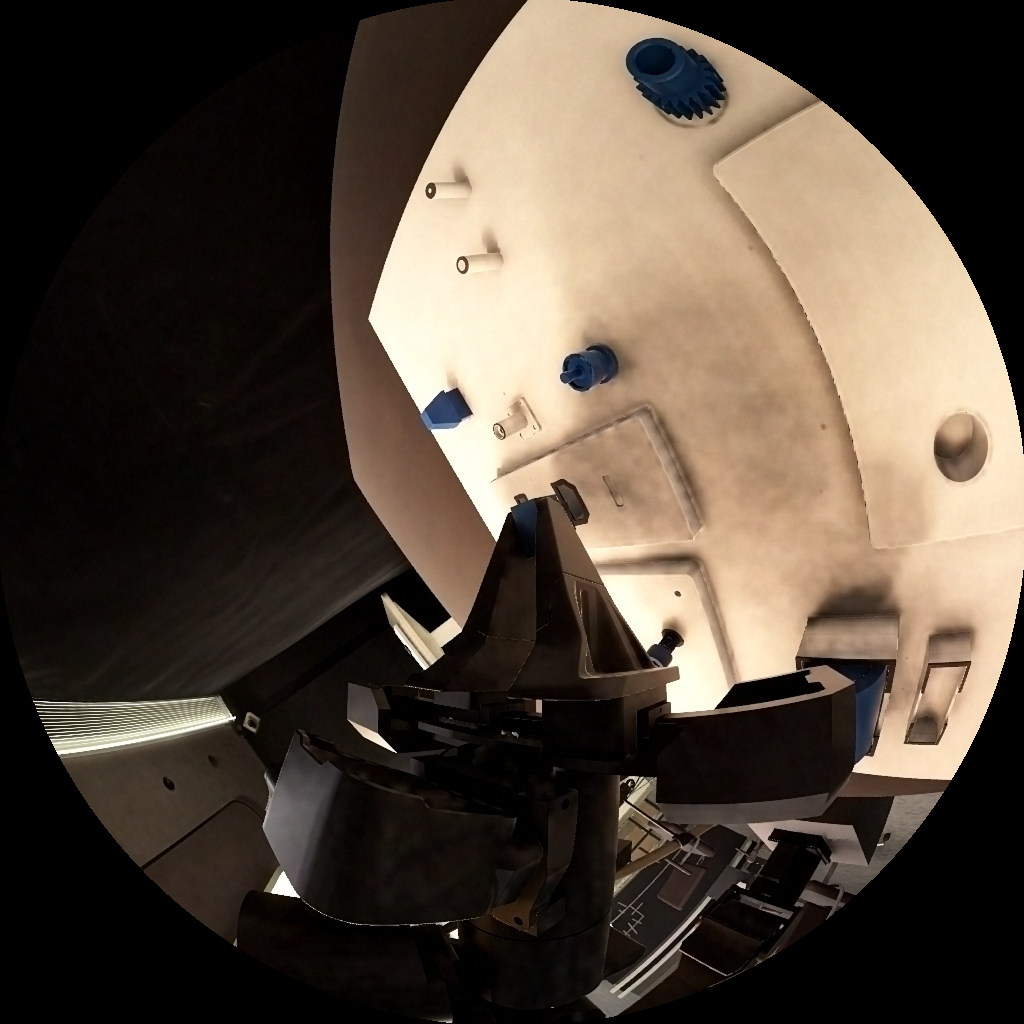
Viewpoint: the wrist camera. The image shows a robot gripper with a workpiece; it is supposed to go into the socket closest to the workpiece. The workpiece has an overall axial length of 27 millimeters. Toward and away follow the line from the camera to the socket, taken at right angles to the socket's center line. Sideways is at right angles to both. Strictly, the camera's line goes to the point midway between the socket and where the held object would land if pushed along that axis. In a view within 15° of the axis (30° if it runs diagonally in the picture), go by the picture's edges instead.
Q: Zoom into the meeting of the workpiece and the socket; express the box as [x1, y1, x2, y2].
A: [510, 460, 640, 590]
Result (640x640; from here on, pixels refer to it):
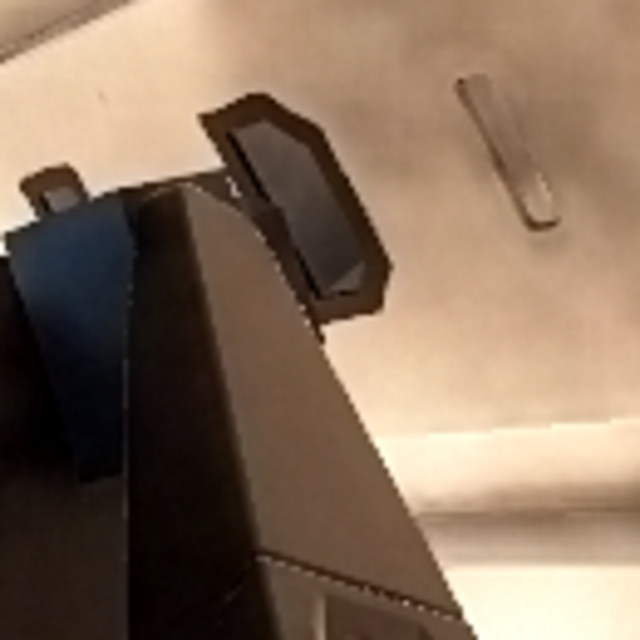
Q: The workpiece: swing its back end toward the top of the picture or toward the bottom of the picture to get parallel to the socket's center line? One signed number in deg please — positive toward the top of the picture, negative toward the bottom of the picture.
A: -11
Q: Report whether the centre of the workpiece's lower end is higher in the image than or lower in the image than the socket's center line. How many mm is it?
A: Lower, 3.5 mm
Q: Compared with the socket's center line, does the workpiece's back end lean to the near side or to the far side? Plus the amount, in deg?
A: Near side, 26 degrees
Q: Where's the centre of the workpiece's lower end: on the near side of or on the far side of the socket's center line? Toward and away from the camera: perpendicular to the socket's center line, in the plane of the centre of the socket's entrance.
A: Near side
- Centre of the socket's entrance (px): (303, 209)
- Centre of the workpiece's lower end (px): (267, 286)
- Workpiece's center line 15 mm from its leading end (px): (179, 314)
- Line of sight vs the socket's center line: 53 degrees
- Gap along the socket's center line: 9.6 mm
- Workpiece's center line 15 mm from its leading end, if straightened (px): (153, 377)
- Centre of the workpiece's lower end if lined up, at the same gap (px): (236, 261)
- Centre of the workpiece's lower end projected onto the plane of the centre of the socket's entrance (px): (333, 233)
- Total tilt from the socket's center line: 28 degrees
